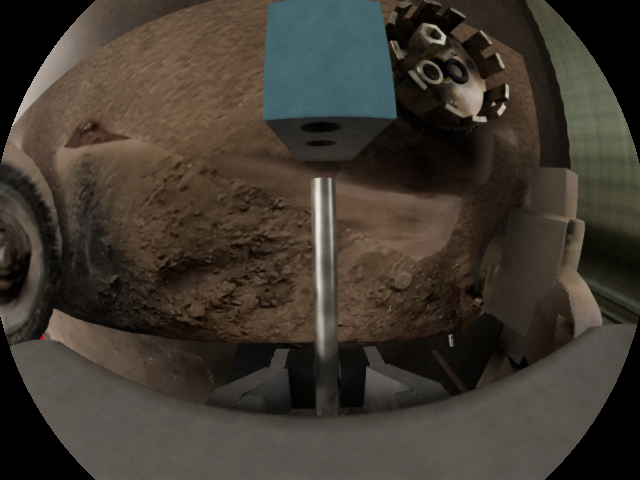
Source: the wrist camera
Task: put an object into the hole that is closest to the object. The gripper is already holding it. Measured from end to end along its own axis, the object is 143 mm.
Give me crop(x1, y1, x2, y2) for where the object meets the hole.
crop(210, 100, 390, 280)
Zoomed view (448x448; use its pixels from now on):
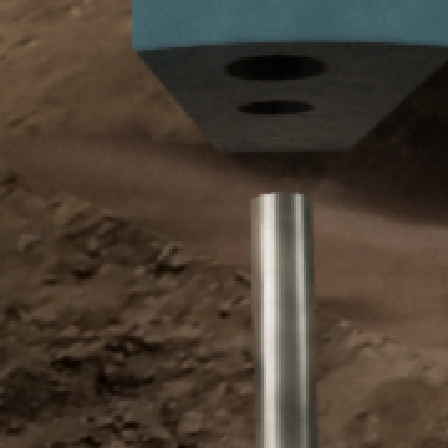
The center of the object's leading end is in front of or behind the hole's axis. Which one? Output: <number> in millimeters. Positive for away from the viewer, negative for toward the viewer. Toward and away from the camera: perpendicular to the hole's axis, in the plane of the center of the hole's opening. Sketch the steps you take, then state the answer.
Leading end at (281, 201), hole at (276, 68)
Gap along the axis ≈ 19.8 mm
Pushed straight in, it lands at (277, 68)
Its miss has a component of 0.6 px toward the viewer
Scale that way ≈ 1.8 px/mm
Offset = 0.6 / 1.8 = 0.3 mm
=> -0.3
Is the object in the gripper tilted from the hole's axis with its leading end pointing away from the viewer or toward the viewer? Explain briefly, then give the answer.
If it were straight, the object would be seen about 88° from end-on
It's seen about 74° from end-on
Its tail end leans 88 - 74 = 14° toward the viewer, so its leading end points away from the viewer
=> away
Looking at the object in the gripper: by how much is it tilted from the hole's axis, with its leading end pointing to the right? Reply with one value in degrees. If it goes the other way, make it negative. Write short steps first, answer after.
Leading end at (281, 201)
20 mm back along its center line: (284, 341)
If it were straight, that would be at (284, 338)
The difference has a component of 0.6 px to the left
At about 6.98 px/mm, that's 0.6 / 6.98 = 0.1 mm
Its tail end leans asin(0.1 / 20) = 0° that way
=> 0
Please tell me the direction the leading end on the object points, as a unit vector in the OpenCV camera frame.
[-0.02, -1.00, 0.01]
